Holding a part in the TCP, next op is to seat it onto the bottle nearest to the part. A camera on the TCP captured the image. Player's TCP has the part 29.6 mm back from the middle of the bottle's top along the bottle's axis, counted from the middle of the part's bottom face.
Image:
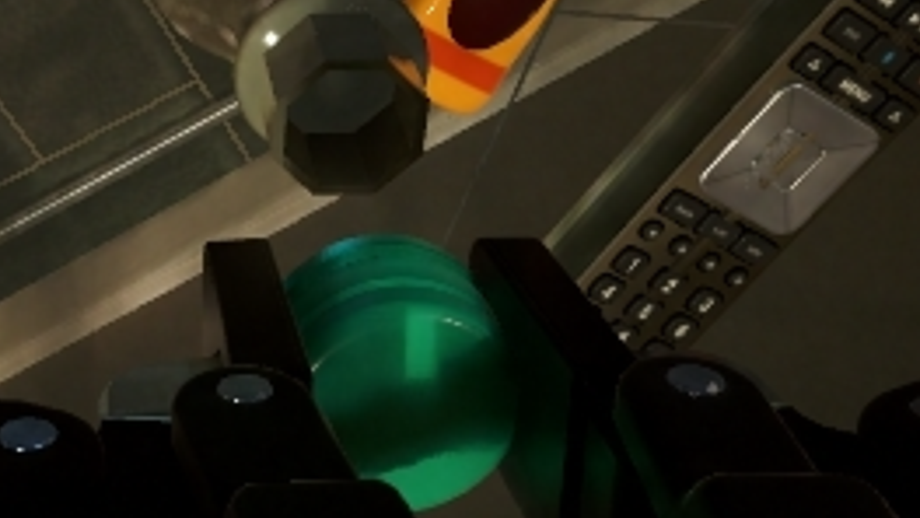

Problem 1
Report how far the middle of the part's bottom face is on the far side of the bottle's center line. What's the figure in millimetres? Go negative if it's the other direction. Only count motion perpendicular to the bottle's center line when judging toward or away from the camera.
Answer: 8.2
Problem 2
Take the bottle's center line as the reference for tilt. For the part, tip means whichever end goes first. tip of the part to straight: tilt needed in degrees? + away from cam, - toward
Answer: -8°
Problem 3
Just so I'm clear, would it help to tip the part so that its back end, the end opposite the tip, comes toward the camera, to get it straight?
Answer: No
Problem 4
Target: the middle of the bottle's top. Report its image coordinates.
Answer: (350,130)
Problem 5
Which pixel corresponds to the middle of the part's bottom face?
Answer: (374,334)
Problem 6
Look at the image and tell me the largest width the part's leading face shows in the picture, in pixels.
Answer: 232
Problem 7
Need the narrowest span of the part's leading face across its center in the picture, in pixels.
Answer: 196
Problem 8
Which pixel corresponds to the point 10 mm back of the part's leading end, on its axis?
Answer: (389,382)
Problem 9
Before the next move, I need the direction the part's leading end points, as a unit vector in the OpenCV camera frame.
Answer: [-0.05, -0.44, 0.90]
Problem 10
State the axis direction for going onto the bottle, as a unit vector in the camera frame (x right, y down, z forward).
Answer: [-0.08, -0.55, 0.83]
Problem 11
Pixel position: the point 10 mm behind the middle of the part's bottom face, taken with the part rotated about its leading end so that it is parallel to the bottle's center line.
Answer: (391,392)
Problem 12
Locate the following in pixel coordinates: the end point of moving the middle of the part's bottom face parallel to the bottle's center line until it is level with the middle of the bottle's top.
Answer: (332,192)
